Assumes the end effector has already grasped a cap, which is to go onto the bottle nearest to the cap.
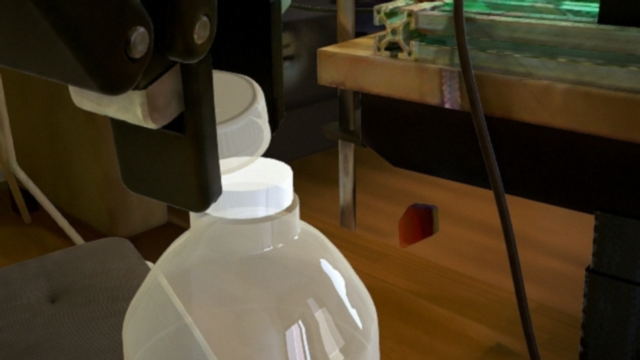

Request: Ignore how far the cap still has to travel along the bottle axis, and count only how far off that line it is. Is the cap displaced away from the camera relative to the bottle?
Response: Yes
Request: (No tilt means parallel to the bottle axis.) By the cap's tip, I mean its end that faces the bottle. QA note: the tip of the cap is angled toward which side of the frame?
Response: Right
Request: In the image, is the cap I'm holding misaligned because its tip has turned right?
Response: Yes
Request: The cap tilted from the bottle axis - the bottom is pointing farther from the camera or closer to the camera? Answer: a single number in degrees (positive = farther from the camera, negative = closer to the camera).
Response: 16
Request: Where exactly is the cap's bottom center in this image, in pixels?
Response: [209, 141]
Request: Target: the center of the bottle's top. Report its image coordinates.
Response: [243, 172]
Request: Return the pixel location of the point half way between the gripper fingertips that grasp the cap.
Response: [207, 154]
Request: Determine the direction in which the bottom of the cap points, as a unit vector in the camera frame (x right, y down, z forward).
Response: [0.05, 0.79, 0.61]
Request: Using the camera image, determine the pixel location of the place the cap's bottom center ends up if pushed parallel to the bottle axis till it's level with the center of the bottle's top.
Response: [211, 167]
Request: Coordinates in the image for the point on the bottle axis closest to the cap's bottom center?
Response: [242, 146]
